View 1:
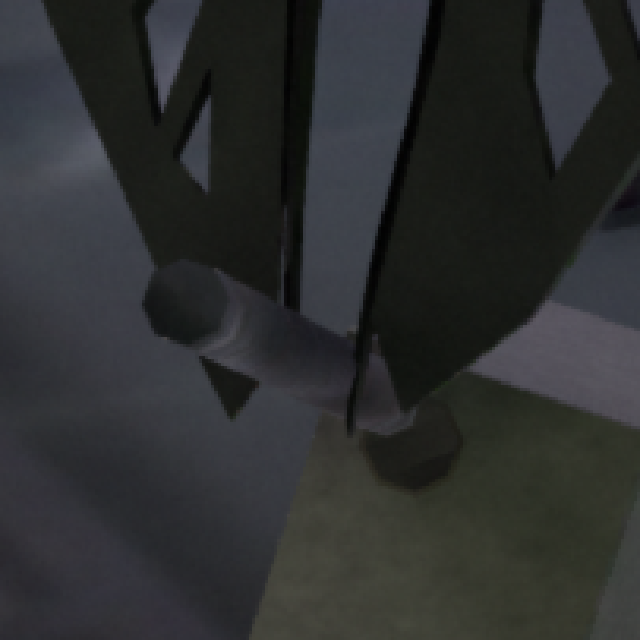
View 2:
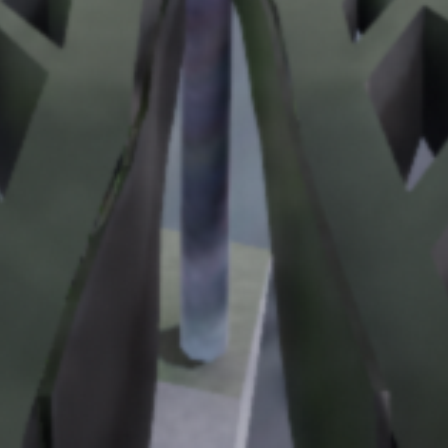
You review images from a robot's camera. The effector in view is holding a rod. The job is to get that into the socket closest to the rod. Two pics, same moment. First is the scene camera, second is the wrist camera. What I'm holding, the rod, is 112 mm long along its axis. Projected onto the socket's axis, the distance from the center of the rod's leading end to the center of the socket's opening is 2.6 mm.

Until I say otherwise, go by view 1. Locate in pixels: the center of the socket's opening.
(411,443)
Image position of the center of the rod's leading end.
(384,400)
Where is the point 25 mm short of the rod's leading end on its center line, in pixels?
(346,381)
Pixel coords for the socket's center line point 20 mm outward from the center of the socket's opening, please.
(340,470)
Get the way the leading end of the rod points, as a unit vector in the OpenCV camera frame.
[0.24, 0.01, 0.97]
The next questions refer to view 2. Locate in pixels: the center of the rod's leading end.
(204,342)
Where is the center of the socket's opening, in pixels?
(184,346)
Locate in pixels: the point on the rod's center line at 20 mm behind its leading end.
(206,166)
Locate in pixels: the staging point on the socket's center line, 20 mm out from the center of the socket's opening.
(209,158)
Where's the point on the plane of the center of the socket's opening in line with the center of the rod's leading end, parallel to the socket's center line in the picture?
(201,367)
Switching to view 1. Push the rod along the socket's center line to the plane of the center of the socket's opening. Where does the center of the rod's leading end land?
(393,396)
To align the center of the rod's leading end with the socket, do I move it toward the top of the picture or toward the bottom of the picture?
down
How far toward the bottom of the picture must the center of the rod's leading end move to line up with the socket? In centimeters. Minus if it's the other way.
0.31
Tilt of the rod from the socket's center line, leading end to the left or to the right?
left
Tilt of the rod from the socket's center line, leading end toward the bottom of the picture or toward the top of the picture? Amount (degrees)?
down, 8 degrees
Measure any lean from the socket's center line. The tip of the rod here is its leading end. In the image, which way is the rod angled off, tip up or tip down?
Tip down
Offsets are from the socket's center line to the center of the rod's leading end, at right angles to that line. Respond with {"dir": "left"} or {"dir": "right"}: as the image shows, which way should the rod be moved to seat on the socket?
{"dir": "right"}
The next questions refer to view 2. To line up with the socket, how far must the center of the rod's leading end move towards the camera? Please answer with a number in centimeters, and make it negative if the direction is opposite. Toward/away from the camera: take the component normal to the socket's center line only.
-0.27
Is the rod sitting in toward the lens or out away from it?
in
